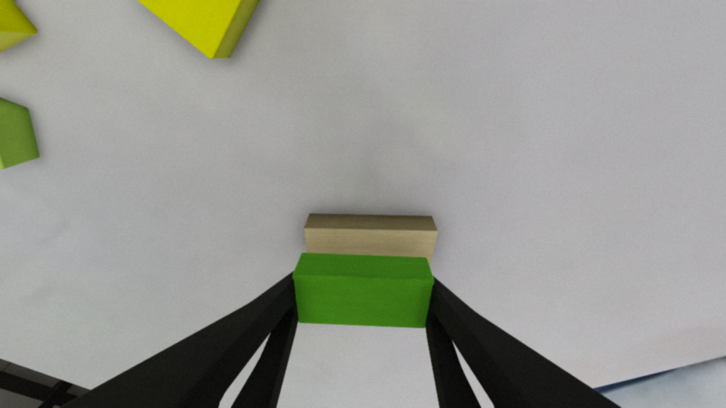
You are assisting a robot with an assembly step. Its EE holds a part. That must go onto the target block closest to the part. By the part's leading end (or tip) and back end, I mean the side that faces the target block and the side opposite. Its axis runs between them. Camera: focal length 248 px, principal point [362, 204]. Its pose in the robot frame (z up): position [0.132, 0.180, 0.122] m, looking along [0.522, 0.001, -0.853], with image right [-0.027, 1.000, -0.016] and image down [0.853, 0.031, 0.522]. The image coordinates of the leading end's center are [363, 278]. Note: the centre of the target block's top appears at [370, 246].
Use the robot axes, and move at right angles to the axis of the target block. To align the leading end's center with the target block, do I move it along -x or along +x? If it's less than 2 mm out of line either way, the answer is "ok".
+x
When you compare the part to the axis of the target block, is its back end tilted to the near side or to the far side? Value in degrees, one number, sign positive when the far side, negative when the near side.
-6.0
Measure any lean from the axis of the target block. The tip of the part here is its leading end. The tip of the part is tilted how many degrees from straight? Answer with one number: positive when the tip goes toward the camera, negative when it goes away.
-6.0°
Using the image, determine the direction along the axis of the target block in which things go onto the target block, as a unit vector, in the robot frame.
[0.00, 0.00, -1.00]
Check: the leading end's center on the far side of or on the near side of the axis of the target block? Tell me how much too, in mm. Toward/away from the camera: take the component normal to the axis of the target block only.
near side, 3 mm
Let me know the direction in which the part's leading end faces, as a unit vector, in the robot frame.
[0.10, 0.02, -0.99]
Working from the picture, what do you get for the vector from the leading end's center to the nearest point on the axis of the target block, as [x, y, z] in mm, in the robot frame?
[3.1, 3.6, 0.0]
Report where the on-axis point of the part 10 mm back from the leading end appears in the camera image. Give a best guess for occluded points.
[362, 294]
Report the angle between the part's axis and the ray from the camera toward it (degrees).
42.2 degrees
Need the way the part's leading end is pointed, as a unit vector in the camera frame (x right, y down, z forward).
[0.03, -0.43, 0.90]
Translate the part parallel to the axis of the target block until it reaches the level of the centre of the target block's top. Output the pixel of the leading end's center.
[363, 242]
